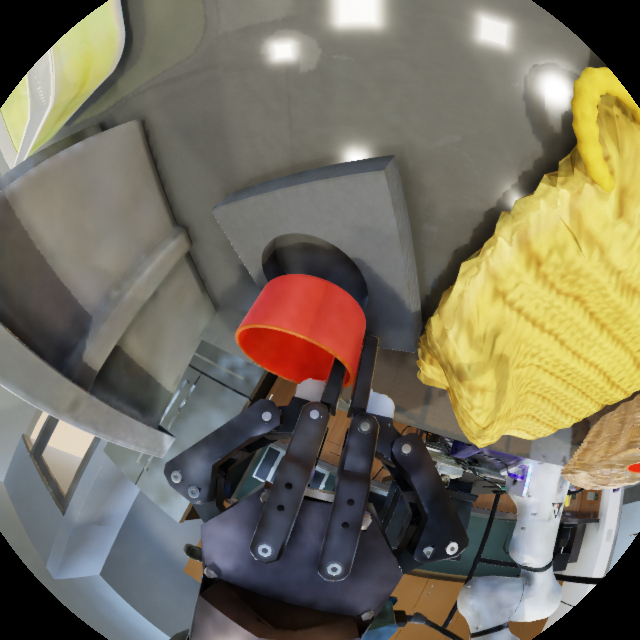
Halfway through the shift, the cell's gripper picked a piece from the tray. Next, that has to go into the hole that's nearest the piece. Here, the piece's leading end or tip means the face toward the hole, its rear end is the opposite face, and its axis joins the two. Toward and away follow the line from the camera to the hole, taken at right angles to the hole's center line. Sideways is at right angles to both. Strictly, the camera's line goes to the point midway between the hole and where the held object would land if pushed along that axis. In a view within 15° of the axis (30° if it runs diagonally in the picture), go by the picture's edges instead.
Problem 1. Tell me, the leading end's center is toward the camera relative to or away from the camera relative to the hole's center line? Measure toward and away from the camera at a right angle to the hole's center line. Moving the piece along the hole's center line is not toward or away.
away
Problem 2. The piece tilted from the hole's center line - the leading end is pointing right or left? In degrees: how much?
left, 6.1 degrees
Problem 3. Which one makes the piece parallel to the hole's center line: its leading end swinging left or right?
right
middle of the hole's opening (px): [311, 282]
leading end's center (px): [313, 310]
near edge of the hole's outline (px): [332, 244]
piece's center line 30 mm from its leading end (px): [294, 358]
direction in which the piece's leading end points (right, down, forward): [0.31, -0.79, 0.52]
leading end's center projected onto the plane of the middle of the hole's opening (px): [321, 297]
